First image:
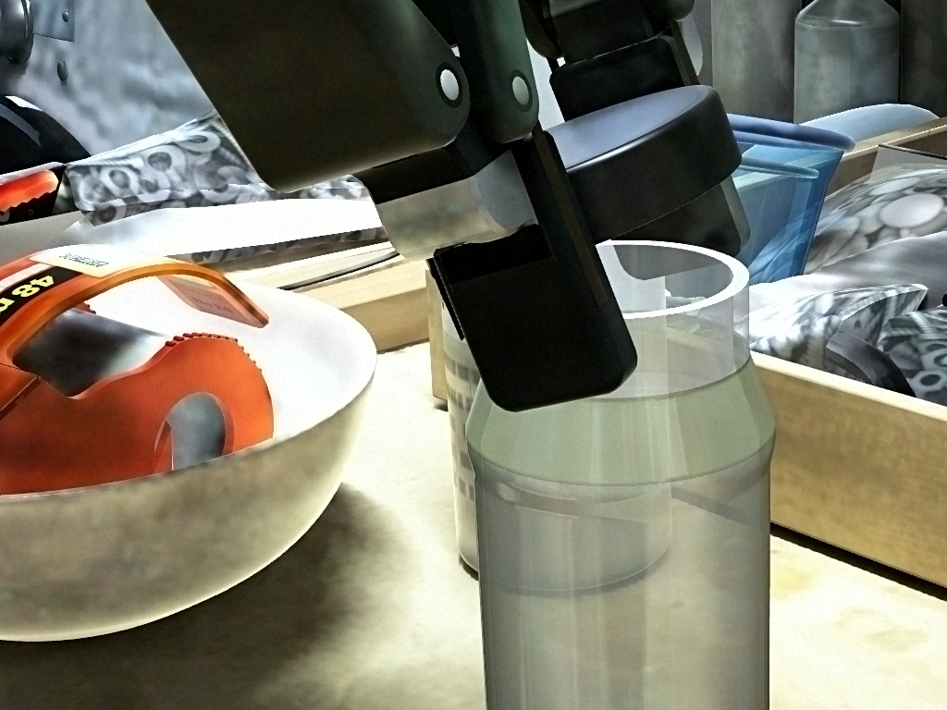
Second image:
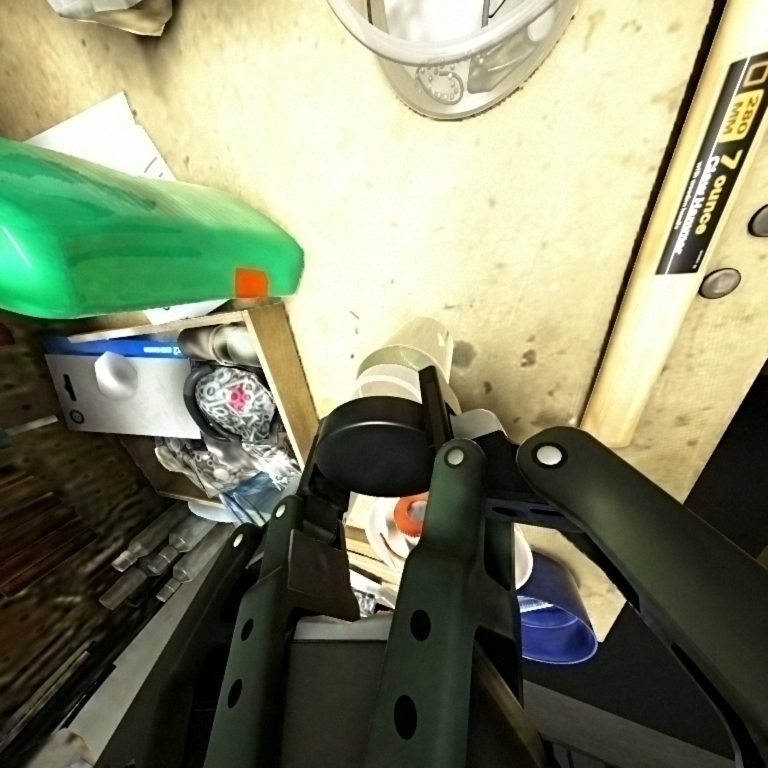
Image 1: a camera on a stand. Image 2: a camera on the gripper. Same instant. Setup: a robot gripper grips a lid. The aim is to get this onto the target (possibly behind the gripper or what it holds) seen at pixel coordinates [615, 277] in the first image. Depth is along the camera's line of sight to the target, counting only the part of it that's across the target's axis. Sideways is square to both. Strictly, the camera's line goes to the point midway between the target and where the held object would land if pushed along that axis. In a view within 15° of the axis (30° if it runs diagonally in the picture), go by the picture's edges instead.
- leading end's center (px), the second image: [385, 441]
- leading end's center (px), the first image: [585, 215]
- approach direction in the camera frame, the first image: [0.05, 0.94, 0.33]
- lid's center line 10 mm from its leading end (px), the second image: [383, 464]
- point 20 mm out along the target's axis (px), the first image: [611, 148]
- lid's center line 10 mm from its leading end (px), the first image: [562, 154]
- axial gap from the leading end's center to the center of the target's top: 9.3 mm

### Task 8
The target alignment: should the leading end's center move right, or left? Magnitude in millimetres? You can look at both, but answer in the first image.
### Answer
right, 4.2 mm

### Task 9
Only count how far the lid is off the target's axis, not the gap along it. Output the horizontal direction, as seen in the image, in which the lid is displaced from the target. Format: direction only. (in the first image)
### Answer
left

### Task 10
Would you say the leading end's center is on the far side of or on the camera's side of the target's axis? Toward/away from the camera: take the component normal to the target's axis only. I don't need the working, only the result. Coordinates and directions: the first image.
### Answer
far side

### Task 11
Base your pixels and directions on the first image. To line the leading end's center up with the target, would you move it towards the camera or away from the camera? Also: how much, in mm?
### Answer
towards, 1.7 mm

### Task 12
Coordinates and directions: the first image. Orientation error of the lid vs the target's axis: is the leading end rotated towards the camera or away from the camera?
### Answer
towards

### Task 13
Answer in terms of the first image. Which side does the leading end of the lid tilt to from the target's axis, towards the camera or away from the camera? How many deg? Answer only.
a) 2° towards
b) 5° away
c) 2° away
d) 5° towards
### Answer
d
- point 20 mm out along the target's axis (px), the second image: [369, 450]
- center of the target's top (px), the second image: [385, 418]

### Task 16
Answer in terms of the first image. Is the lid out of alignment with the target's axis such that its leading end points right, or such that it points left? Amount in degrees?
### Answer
right, 19°

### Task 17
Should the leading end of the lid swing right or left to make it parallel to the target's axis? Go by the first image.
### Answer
left
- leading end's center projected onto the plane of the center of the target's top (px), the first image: [587, 274]
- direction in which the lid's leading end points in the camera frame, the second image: [0.06, -0.66, 0.75]
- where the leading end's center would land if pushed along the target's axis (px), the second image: [391, 427]
